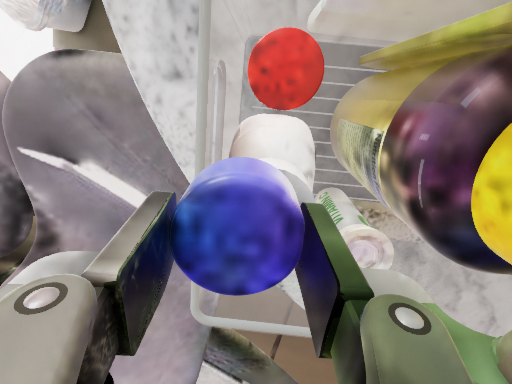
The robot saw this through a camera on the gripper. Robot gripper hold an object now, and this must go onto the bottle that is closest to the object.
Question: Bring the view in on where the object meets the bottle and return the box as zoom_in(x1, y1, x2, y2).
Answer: zoom_in(130, 80, 360, 310)
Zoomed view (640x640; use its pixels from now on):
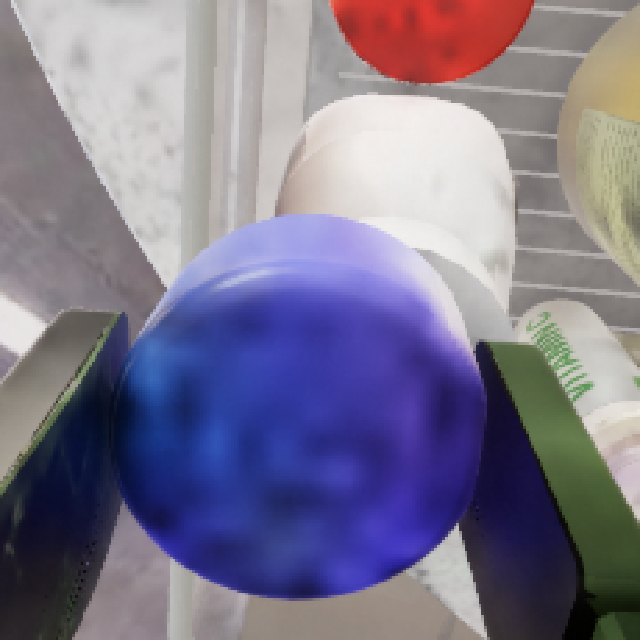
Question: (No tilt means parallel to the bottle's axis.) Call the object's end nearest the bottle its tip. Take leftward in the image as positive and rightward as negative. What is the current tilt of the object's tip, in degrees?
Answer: 4°
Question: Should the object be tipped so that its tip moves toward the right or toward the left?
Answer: Its tip should move toward the right.
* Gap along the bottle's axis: 5.2 mm
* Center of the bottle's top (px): (381, 384)
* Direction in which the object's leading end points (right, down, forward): [-0.01, -0.41, 0.91]
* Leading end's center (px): (307, 374)
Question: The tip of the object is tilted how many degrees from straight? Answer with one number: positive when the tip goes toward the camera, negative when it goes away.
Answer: +5°
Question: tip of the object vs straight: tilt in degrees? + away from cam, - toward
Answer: -5°
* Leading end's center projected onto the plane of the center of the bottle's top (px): (311, 357)
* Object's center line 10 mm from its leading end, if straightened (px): (298, 411)
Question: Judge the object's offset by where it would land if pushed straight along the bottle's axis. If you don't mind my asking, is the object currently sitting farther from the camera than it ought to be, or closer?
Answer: closer
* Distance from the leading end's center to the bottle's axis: 9.4 mm
